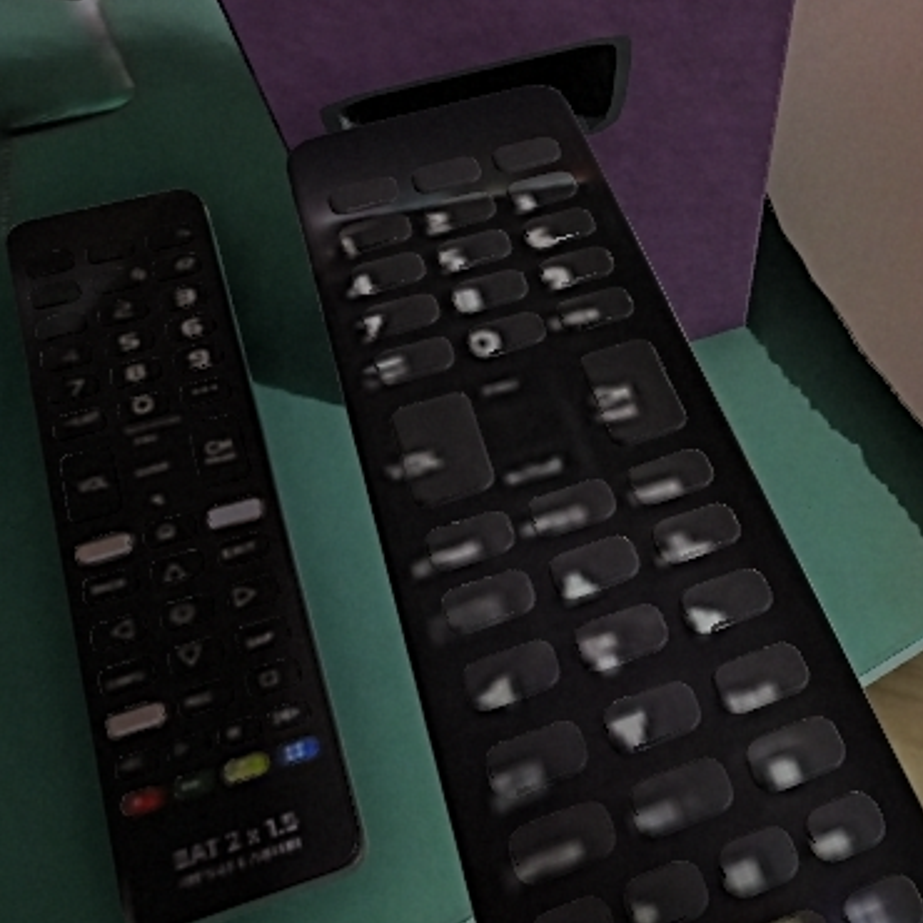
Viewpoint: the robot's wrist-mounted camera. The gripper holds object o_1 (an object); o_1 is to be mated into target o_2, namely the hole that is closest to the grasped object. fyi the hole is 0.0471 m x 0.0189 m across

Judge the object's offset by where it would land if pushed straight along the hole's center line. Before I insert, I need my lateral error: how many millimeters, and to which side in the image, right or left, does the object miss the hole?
11 mm, left
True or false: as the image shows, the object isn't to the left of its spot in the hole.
False
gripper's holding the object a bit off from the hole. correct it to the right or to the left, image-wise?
to the right
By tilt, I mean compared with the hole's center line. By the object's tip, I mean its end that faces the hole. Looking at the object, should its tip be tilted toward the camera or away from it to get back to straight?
toward
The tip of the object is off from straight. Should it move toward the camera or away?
toward
